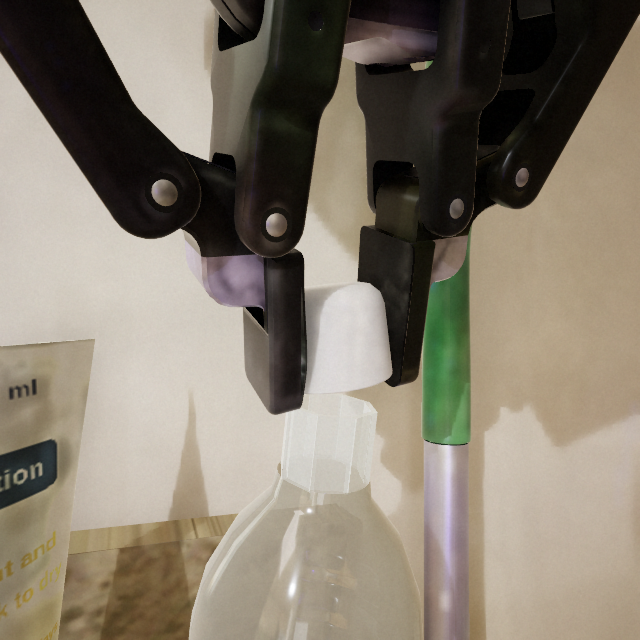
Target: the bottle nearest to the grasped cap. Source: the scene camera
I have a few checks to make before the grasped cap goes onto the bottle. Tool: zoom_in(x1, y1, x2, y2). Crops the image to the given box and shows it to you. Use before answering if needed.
zoom_in(210, 250, 430, 470)
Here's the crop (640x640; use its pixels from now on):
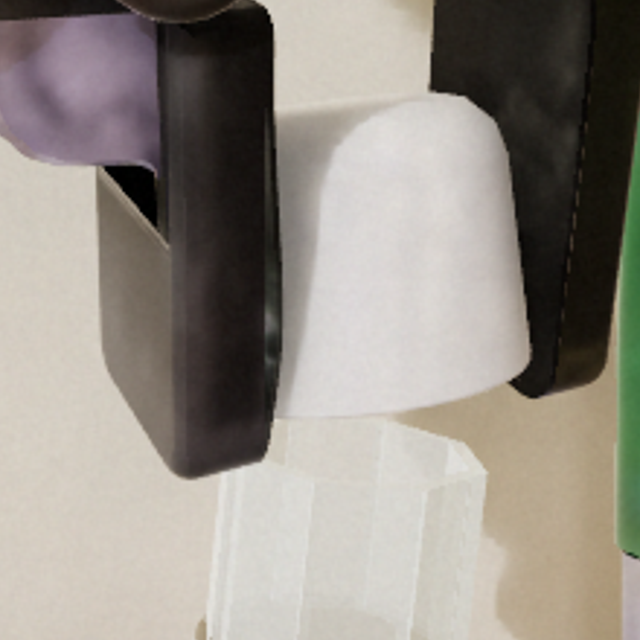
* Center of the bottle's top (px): (353, 447)
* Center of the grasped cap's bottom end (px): (363, 371)
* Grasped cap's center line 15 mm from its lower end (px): (344, 200)
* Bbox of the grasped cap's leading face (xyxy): [199, 331, 530, 422]
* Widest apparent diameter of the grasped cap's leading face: 332 px
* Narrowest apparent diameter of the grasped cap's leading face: 85 px
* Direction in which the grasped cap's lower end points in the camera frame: [0.11, 0.99, 0.12]
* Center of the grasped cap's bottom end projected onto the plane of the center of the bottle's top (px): (355, 445)
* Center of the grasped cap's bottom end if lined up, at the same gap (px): (361, 373)
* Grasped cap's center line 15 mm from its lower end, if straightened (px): (382, 200)
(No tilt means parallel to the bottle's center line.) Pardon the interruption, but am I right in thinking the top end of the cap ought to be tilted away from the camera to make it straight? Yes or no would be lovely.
Yes
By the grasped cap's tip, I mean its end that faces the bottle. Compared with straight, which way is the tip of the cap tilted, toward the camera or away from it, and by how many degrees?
Away from the camera, 3.0°
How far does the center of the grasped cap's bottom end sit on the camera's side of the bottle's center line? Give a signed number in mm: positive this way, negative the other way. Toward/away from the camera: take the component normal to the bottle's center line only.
-0.7
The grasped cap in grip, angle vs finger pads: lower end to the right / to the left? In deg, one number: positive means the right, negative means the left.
+0.1
